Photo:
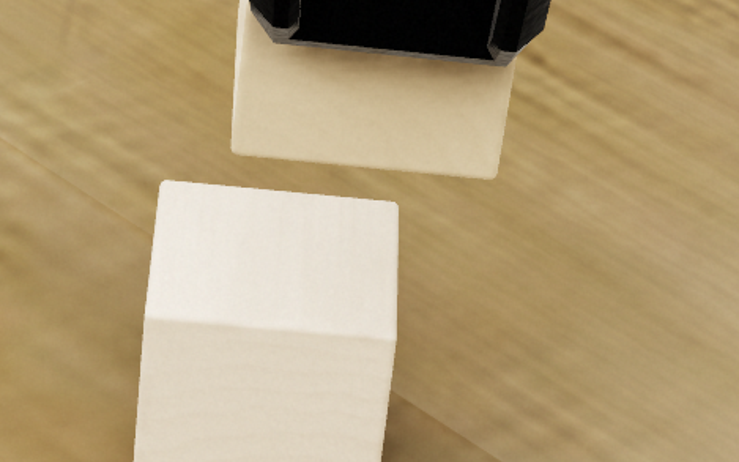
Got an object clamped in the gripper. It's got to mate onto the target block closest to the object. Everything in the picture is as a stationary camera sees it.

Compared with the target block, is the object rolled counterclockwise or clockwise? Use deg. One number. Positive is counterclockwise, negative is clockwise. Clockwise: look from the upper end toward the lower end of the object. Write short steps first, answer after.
Across its lower end, its midline runs from (233, 85) to (492, 111)
Matched to the target block, that would run from (233, 84) to (492, 112)
So it's rolled about 1° counterclockwise
Final answer: +1
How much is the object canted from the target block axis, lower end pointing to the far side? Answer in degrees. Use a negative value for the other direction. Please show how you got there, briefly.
Lower end at (363, 98)
10 mm back along its center line: (374, 18)
If it were straight, that would be at (373, 17)
The difference has a component of 0.7 px to the near side
At about 4.7 px/mm, that's 0.7 / 4.7 = 0.1 mm
Its upper end leans asin(0.1 / 10) = 1° that way, so its lower end points to the far side
Final answer: +1
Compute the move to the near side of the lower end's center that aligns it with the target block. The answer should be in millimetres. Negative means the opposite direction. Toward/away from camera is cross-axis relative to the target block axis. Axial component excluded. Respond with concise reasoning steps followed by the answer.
Lower end at (363, 98), target block at (275, 254)
Gap along the axis ≈ 26.0 mm
Pushed straight on, it lands at (340, 297)
Its miss has a component of 35.7 px to the near side
Scale that way ≈ 4.95 px/mm
Offset = 35.7 / 4.95 = 7.2 mm
Final answer: -7.2
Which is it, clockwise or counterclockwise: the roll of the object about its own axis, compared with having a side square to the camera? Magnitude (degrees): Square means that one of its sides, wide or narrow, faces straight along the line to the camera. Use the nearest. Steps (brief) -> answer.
Across its lower end, its midline runs from (233, 85) to (492, 111)
Square to the camera, that would run from (234, 80) to (492, 116)
So it's rolled about 4° counterclockwise
Final answer: 4° counterclockwise
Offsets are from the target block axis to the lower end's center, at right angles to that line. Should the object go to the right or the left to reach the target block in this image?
The left
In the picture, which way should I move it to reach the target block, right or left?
left
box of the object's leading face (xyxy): [230, 18, 496, 183]
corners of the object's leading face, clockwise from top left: (237, 18), (488, 44), (496, 183), (230, 157)
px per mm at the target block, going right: 8.8
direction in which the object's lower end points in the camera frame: [-0.13, 0.78, 0.61]
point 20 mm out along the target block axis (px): (291, 103)
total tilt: 1°
